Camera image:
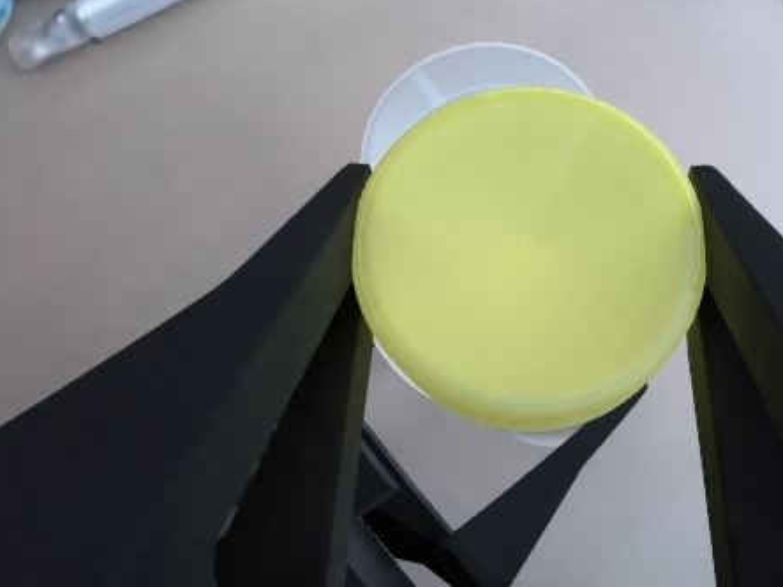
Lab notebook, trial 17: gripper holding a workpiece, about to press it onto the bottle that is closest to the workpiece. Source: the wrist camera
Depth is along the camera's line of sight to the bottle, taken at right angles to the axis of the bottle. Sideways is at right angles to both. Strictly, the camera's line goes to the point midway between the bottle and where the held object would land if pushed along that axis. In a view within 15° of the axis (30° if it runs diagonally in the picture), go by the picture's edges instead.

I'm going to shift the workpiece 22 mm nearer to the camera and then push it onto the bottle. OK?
Not yet. That move goes the wrong way. Tilt the workpiece's back end 5 deg to the left, pivoting on its lower end. Move the workpiece 22 mm further from the camera. Then push it straight on.
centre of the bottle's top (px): [482, 150]
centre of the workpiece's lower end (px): [529, 278]
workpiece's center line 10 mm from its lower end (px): [529, 257]
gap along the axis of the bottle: 4 mm
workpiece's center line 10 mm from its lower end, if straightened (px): [522, 260]
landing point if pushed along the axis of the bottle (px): [532, 284]
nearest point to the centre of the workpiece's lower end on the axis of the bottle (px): [478, 139]
